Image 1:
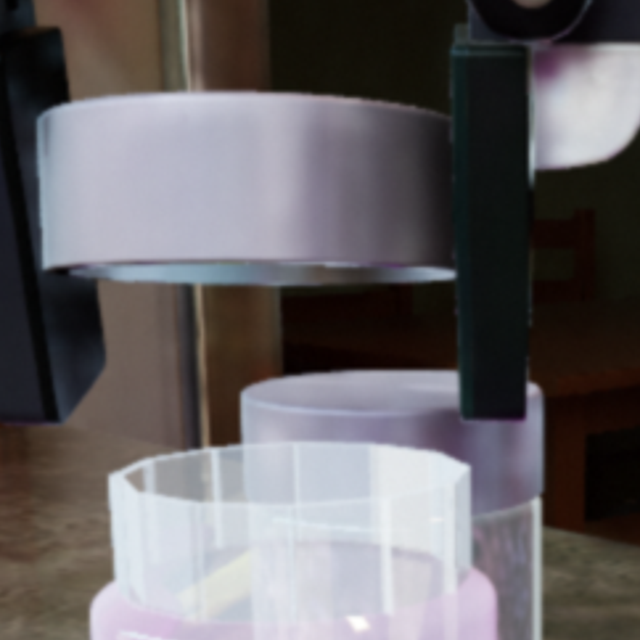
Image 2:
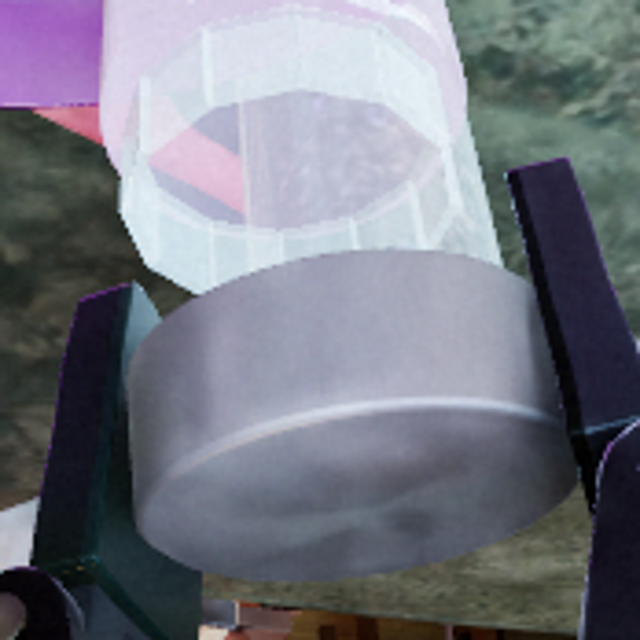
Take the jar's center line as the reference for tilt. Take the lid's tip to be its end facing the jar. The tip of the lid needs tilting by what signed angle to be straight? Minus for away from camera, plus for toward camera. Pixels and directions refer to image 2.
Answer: -6°

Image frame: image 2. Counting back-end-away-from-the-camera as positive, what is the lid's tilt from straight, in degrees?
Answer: 6 degrees

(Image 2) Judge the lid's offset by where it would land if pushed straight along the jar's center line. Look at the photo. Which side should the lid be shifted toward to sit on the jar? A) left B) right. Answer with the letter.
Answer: A

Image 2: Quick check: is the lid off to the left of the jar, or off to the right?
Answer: It's off to the right.

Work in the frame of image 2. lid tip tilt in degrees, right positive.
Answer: -2

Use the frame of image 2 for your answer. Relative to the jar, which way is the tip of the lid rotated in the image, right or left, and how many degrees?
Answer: Left, 2 degrees

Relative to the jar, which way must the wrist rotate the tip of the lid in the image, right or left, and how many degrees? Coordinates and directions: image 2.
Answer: Right, 2 degrees

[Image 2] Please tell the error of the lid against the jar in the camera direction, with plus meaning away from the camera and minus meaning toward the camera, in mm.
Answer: +2.1 mm

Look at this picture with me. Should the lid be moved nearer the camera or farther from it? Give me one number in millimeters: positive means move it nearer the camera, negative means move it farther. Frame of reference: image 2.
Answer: +2.1 mm
